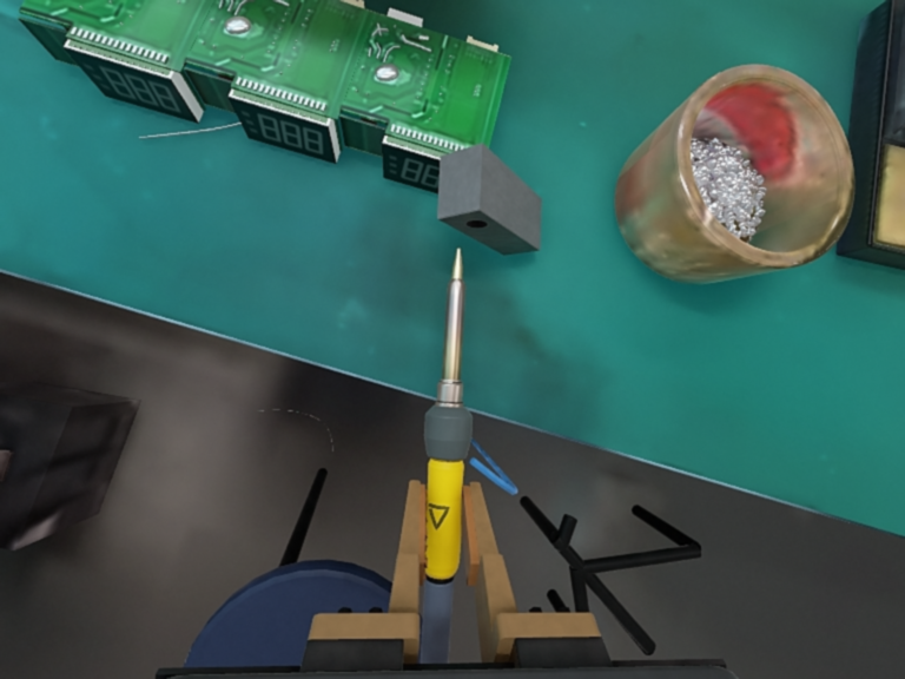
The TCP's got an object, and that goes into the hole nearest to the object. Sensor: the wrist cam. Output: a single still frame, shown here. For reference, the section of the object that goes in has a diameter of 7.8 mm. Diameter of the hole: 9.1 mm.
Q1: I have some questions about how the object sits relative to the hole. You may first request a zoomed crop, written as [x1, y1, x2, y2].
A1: [400, 200, 520, 320]
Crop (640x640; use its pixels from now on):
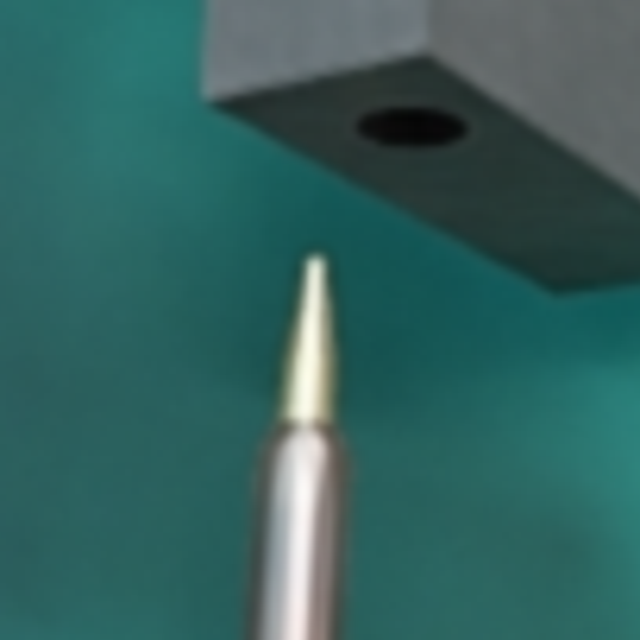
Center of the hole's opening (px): (411,128)
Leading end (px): (316,255)
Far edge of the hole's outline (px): (409,148)
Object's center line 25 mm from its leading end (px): (297,568)
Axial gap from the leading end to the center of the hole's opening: 10.5 mm
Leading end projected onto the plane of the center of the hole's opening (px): (321,126)
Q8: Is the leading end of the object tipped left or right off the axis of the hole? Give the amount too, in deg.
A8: Right, 1°
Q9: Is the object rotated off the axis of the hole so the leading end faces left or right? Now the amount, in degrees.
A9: Right, 1°
